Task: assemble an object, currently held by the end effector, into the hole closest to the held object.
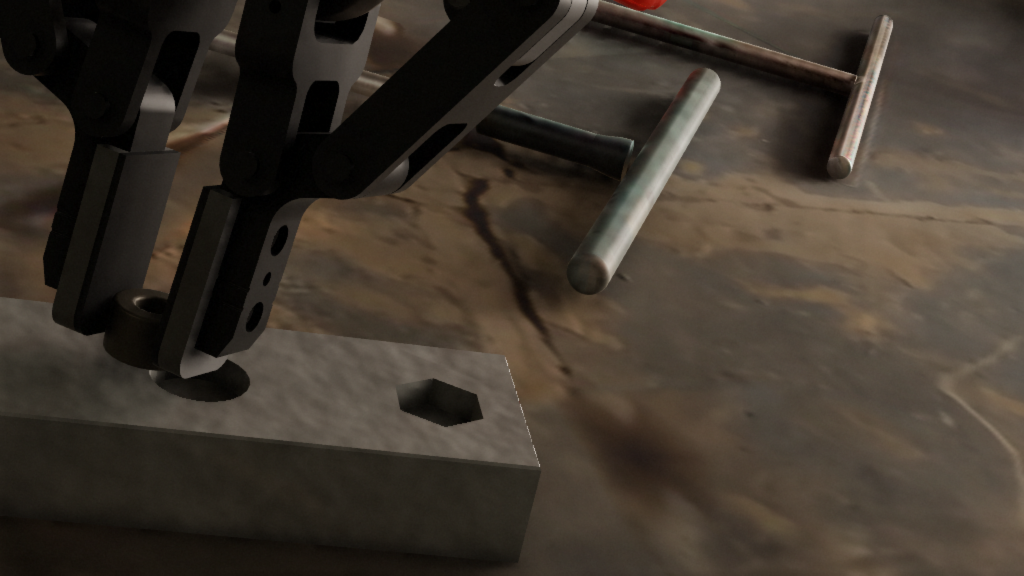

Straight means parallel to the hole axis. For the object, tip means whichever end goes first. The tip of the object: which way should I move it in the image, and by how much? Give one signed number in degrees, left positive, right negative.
-3.9°
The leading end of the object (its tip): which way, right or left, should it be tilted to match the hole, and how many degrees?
Right, 3.9°
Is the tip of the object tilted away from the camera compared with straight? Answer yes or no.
no
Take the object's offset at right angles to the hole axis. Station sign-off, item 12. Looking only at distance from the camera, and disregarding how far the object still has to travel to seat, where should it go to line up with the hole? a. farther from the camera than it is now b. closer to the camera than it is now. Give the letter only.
a
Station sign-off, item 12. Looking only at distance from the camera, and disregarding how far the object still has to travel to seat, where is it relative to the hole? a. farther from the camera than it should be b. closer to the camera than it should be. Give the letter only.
b
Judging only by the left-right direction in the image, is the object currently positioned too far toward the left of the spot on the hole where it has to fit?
Yes
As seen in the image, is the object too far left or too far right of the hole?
Too far left
